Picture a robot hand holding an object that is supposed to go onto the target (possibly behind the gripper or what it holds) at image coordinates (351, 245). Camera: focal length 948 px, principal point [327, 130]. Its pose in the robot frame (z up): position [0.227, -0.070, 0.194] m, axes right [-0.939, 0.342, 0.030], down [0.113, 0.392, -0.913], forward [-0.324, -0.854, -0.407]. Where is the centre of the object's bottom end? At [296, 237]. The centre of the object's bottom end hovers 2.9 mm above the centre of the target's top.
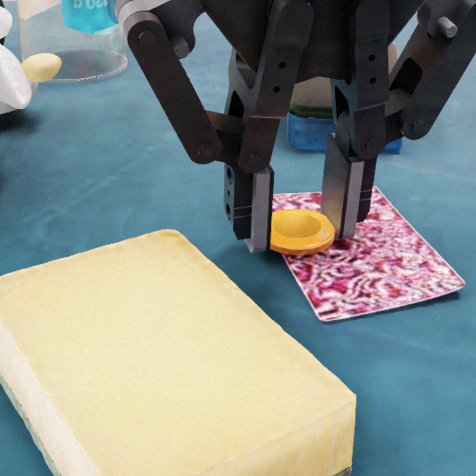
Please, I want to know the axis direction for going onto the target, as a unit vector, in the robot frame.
[0.00, 0.00, -1.00]
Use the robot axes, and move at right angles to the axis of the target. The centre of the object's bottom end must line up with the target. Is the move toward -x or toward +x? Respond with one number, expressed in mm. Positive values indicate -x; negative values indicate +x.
20.2
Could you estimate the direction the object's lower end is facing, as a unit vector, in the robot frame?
[0.01, -0.01, -1.00]
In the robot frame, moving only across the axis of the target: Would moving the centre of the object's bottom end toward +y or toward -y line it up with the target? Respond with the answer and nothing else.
+y
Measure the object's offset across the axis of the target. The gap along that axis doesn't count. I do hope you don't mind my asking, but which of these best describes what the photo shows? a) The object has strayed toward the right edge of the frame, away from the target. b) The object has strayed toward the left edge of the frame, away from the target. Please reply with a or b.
b
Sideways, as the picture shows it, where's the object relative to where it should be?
Too far left
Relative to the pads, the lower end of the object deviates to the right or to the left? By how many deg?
0°
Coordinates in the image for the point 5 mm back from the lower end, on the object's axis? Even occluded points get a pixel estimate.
[297, 226]
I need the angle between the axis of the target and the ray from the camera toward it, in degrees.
59
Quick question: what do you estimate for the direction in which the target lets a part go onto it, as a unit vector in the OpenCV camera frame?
[-0.03, 0.91, 0.41]
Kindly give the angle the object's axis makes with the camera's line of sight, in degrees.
59
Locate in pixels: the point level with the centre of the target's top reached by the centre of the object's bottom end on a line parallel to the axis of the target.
[296, 243]
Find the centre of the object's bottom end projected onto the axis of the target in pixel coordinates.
[351, 238]
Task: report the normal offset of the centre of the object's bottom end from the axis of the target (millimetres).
21.5
